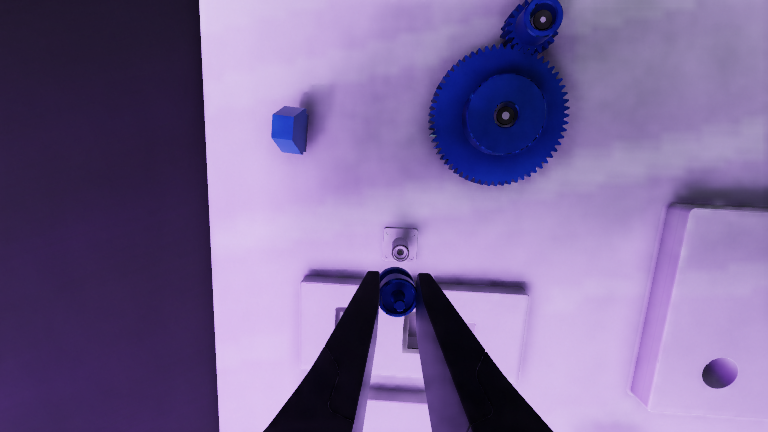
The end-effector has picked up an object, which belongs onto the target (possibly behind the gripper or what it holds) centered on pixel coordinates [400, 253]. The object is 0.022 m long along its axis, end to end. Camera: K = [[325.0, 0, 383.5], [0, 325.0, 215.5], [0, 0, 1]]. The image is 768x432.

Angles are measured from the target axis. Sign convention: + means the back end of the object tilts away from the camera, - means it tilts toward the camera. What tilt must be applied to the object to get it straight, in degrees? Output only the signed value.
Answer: +5

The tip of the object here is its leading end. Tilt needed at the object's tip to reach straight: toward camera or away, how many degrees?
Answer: Toward, 5°

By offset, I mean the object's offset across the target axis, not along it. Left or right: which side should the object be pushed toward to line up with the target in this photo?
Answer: right

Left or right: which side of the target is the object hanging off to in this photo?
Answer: left

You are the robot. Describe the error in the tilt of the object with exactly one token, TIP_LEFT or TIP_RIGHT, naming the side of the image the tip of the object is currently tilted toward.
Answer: TIP_LEFT

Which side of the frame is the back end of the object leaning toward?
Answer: Right

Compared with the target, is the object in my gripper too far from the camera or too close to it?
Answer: It's too far from the camera.

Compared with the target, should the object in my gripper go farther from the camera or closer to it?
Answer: It should go closer to the camera.

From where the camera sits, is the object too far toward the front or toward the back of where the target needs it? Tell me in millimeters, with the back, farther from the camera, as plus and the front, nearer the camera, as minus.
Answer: +3.3 mm
